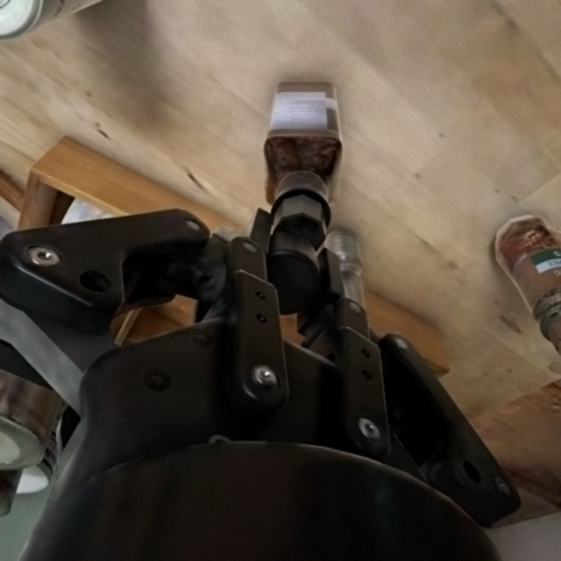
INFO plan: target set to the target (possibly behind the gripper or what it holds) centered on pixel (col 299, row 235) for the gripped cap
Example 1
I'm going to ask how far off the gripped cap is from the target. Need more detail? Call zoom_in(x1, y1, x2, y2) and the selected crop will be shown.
zoom_in(220, 200, 350, 330)
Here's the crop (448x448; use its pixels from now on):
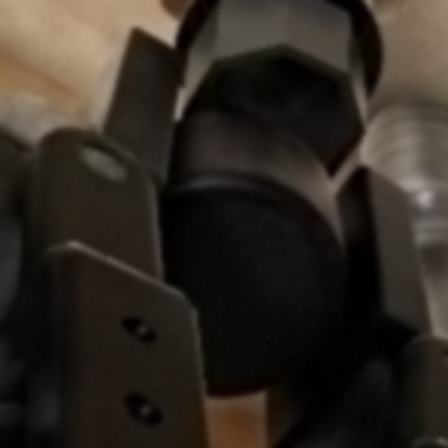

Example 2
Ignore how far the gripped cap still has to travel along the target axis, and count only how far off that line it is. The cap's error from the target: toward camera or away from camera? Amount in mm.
Away from camera, 5.3 mm.

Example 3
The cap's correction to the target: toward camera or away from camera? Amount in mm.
Toward camera, 5.3 mm.

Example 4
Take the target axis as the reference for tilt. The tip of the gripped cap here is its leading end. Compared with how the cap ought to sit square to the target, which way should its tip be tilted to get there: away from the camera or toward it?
Toward it

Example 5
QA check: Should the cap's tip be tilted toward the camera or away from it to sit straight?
The tip should be tilted 13.3° toward the camera.

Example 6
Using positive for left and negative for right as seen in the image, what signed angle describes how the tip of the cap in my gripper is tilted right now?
1.9°

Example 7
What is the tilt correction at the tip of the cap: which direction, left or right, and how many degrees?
Right, 1.9°
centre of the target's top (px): (274, 123)
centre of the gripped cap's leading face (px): (221, 218)
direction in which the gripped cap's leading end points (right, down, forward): [0.01, -0.47, 0.88]
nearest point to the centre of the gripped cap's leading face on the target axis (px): (272, 185)
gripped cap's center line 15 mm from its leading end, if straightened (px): (214, 305)
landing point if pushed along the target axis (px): (226, 156)
